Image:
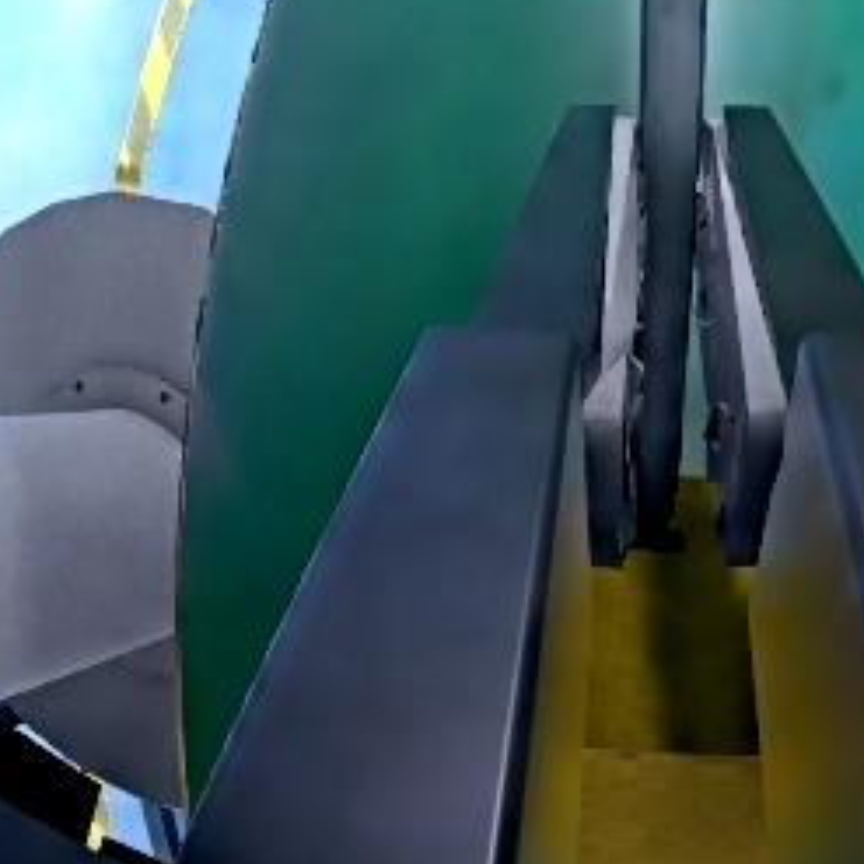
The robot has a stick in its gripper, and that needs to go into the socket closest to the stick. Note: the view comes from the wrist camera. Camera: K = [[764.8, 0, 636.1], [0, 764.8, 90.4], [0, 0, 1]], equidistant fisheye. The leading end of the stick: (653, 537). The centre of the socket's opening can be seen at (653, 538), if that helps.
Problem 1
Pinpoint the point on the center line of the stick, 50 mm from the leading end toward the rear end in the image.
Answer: (671, 77)
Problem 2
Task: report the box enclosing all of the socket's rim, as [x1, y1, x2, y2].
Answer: [621, 524, 684, 553]
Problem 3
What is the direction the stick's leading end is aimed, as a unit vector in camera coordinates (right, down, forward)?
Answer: [-0.03, 1.00, 0.09]
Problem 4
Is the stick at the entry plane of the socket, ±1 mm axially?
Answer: yes
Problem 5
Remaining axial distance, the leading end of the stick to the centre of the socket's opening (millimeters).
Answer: 0.4 mm
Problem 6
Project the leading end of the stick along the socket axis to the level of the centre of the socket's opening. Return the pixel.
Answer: (653, 539)
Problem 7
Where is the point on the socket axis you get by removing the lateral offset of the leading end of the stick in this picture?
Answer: (653, 536)
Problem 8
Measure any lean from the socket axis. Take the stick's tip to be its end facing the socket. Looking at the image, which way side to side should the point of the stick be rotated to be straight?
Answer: Left
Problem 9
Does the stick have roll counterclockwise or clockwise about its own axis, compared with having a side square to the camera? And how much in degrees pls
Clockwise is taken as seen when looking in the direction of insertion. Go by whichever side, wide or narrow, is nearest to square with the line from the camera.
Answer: Can't tell exactly from this view: somewhere between 22° clockwise and 8° counterclockwise. I'd look again from closer, or from another side.
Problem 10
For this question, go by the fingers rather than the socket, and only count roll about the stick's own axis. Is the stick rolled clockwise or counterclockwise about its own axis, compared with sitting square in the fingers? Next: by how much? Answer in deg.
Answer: Can't tell exactly from this view: probably between 17° clockwise and 13° counterclockwise. A closer look or another angle would help.
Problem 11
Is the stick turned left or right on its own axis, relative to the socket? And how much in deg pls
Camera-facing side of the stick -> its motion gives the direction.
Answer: Hard to tell from this view: somewhere between 14° left and 16° right. I'd look again from closer, or from another side.
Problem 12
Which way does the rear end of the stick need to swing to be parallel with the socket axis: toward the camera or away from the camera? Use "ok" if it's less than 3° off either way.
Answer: ok
